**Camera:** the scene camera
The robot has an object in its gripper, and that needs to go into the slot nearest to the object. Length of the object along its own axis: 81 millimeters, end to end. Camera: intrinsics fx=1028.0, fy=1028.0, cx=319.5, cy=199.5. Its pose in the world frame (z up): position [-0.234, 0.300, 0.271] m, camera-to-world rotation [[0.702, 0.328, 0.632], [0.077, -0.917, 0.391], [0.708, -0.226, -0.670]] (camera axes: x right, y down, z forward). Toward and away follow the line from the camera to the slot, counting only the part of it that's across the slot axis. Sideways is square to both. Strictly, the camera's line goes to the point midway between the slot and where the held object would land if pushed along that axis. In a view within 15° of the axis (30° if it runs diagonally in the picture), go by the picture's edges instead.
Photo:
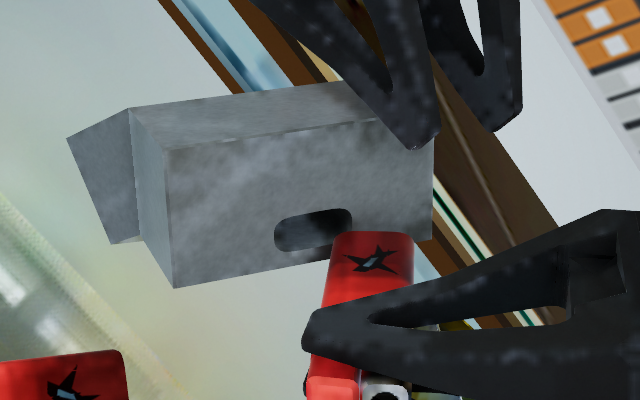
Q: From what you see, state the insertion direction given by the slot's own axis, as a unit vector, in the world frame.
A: [0.17, 0.62, -0.77]

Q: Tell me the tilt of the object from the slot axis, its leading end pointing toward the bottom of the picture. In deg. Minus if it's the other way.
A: -21

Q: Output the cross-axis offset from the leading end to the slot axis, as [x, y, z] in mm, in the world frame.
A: [-16.7, -1.8, -5.1]

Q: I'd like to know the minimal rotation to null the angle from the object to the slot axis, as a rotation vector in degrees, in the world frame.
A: [-16, 19, 12]

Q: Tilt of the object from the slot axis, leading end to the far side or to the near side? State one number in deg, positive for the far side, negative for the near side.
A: 19

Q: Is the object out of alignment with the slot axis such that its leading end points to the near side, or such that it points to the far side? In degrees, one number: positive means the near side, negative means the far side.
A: -19

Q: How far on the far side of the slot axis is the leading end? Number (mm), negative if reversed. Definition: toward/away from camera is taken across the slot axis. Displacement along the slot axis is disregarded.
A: 15.2
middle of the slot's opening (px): (313, 230)
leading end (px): (373, 244)
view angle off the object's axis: 25 deg
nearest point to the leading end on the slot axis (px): (320, 236)
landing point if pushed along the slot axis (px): (366, 238)
